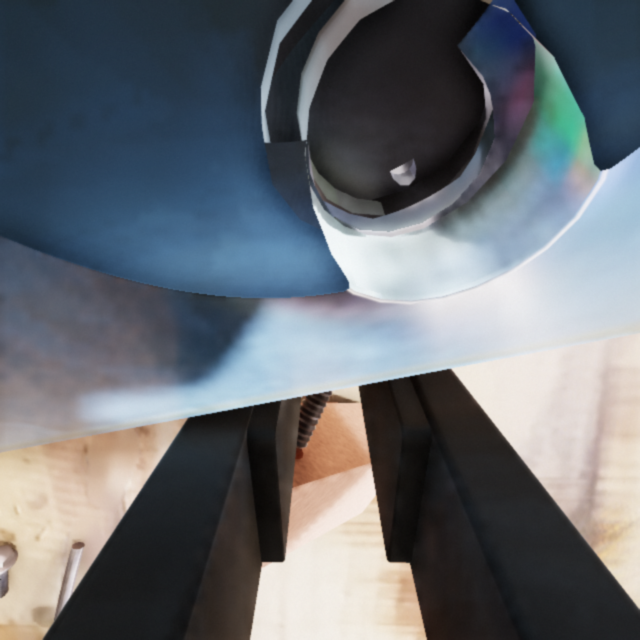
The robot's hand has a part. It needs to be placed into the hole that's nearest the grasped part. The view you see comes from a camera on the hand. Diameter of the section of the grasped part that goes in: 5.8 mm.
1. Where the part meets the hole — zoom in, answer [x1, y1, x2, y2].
[270, 370, 370, 470]
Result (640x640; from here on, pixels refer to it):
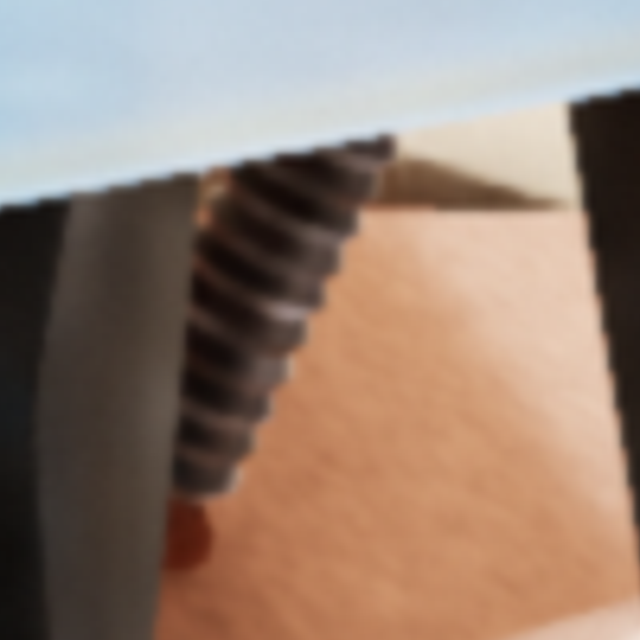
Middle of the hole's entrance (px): (137,501)
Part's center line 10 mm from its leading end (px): (277,226)
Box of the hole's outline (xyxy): [61, 434, 212, 571]
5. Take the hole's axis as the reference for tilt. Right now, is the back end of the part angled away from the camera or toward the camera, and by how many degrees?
Away from the camera, 8 degrees
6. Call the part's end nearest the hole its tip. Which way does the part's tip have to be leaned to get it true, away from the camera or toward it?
Away
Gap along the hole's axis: 0.6 mm
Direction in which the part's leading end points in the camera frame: [-0.43, 0.90, 0.02]
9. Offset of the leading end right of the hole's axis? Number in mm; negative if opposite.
0.0
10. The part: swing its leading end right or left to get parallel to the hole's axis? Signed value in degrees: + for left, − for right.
9
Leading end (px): (160,468)
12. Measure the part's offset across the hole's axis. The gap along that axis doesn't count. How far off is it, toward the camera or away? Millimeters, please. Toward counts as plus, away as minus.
-1.8 mm
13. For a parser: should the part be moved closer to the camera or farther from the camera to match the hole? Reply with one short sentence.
It should be moved closer to the camera.
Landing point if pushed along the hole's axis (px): (152,480)
